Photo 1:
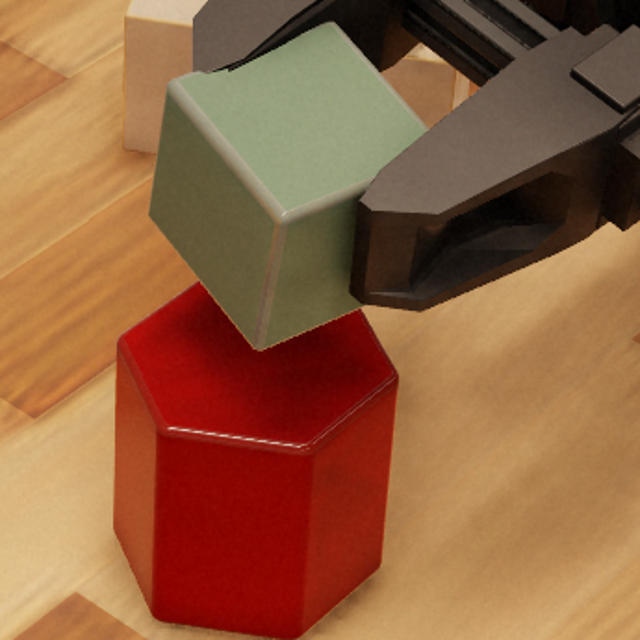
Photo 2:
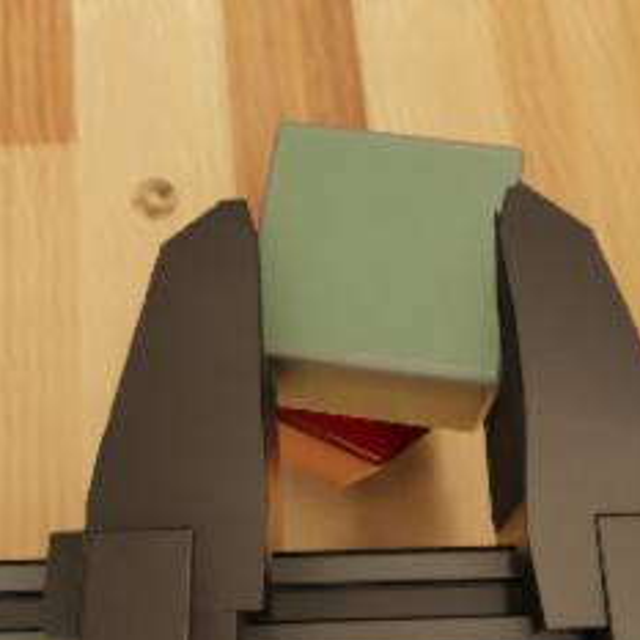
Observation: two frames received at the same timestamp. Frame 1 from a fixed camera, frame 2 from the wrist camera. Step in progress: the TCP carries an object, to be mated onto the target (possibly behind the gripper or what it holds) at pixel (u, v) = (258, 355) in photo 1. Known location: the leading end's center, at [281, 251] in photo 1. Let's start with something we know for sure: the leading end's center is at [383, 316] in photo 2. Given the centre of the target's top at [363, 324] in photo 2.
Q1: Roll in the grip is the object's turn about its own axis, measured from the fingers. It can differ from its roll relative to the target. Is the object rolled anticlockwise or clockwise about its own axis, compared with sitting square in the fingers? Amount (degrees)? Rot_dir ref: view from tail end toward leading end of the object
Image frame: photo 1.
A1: clockwise, 10.1 degrees
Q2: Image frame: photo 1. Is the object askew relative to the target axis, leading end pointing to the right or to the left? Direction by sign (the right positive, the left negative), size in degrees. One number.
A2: -6.1
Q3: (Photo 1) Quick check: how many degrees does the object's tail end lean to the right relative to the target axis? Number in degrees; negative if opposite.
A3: 6.1
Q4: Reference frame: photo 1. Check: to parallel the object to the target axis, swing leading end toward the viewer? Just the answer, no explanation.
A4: yes
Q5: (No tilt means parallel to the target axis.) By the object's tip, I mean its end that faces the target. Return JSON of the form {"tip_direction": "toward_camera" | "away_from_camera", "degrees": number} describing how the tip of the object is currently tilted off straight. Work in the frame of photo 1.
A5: {"tip_direction": "away_from_camera", "degrees": 8.7}
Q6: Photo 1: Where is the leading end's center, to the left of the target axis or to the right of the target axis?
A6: right
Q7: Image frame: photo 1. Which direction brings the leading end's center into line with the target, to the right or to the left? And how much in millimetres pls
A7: left, 2.5 mm
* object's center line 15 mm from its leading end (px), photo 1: [296, 181]
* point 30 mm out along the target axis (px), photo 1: [266, 196]
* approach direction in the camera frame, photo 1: [-0.04, 0.76, 0.65]
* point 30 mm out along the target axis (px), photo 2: [399, 266]
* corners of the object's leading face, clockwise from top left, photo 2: [294, 206], [501, 232], [480, 436], [258, 405]
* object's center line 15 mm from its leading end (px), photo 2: [381, 281]
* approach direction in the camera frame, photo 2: [-0.14, 0.34, 0.93]
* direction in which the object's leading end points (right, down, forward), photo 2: [0.04, 0.38, 0.92]
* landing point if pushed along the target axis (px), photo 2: [363, 346]
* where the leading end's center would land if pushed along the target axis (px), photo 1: [276, 345]
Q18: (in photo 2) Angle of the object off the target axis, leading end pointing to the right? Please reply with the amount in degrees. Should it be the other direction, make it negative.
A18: 10.5
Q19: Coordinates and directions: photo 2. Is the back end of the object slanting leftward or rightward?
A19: It slants leftward.
